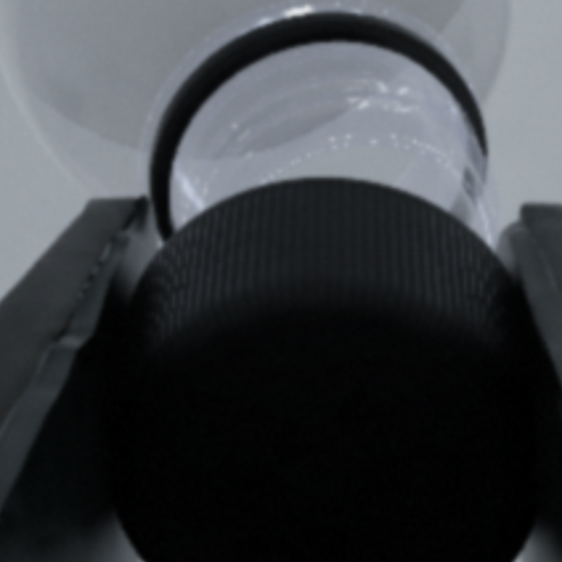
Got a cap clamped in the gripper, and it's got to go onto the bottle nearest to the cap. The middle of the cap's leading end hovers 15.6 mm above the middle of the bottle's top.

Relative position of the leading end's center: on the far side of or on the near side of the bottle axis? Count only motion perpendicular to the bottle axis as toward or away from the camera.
Near side
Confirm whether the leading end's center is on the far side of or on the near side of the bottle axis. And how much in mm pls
Near side, 4.7 mm
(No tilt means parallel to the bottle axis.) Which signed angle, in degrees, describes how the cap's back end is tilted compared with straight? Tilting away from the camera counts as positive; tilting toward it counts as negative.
-3.7°
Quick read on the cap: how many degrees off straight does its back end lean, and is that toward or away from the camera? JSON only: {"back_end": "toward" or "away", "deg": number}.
{"back_end": "toward", "deg": 3.7}
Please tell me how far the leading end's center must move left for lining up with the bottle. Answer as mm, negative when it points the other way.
-4.4
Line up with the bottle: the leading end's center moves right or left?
Right
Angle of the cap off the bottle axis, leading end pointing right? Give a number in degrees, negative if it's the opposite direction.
11.3
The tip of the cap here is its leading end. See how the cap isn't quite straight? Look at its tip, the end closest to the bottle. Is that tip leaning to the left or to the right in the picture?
Right
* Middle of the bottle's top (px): (355,264)
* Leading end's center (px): (326,353)
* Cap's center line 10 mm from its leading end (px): (325,442)
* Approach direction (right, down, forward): [-0.17, -0.35, 0.92]
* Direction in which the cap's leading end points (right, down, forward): [0.04, -0.35, 0.94]
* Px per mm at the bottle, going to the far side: 10.1
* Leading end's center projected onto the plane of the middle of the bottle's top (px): (288,237)
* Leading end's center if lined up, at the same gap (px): (400,381)
